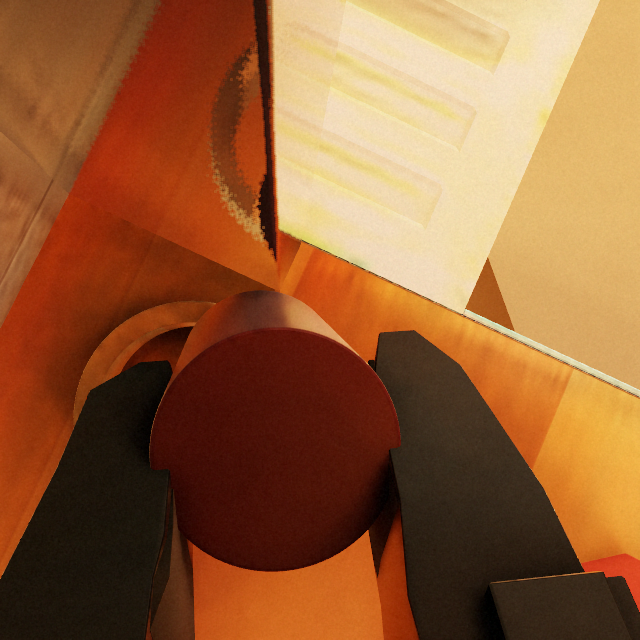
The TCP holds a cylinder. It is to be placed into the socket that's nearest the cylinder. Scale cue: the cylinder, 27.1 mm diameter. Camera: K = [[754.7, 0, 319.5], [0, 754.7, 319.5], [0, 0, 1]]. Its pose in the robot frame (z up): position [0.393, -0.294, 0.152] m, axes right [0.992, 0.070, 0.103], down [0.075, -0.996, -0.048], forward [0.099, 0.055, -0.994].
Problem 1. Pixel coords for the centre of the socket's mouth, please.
(190, 415)
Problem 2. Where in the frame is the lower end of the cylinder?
(260, 368)
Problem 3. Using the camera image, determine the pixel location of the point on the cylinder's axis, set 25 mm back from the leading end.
(267, 399)
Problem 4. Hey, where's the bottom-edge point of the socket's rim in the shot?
(190, 510)
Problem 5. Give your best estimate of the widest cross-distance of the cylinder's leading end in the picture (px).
157 px
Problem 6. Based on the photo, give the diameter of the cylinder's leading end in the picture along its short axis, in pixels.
153 px
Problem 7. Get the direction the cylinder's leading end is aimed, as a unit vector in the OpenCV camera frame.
[-0.11, -0.12, 0.99]
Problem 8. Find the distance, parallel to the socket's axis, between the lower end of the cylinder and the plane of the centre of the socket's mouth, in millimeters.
Unclear from nearly end-on: about 0 to 14 mm. A side view would settle it.
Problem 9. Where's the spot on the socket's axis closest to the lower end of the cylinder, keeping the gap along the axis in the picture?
(189, 417)
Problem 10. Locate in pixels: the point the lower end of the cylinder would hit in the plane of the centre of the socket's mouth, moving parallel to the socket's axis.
(260, 367)
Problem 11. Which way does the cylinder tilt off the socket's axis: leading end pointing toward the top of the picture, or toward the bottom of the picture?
up
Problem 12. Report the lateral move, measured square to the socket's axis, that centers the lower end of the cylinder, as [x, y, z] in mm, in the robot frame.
[-11.5, -9.2, 0.0]
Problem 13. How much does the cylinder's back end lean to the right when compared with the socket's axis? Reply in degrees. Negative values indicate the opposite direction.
1
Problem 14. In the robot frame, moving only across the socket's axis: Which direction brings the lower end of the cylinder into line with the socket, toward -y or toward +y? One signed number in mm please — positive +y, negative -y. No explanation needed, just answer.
-9.2
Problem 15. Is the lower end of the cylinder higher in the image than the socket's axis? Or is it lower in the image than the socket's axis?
higher
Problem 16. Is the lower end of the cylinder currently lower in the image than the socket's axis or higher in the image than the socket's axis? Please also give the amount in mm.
higher, 8.4 mm
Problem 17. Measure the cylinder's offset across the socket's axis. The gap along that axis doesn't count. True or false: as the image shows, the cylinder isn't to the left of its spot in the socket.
True
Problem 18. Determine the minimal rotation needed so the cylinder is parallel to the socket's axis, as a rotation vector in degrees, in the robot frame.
[-9, -1, 0]
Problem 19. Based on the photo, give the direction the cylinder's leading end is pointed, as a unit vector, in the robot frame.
[-0.02, 0.16, -0.99]
